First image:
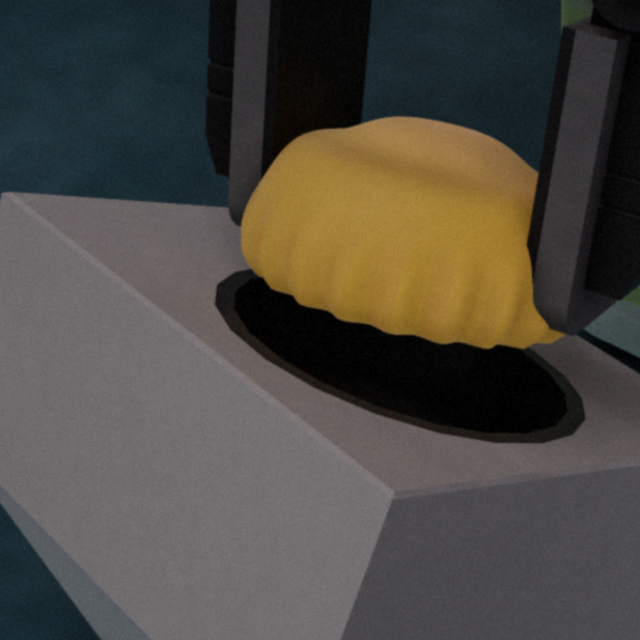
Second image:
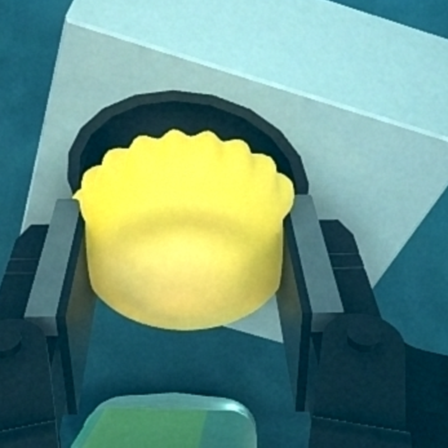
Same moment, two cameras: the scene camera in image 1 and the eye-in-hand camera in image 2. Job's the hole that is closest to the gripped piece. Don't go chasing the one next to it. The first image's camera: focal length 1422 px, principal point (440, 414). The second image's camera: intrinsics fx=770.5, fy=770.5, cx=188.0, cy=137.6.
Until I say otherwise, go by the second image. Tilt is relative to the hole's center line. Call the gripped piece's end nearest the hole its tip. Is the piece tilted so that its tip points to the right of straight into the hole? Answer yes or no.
no
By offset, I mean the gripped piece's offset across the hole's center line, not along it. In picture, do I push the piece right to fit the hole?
No
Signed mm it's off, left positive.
-1 mm
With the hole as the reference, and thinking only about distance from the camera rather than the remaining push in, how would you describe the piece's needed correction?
Further from the camera
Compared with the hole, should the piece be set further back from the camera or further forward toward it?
Further back
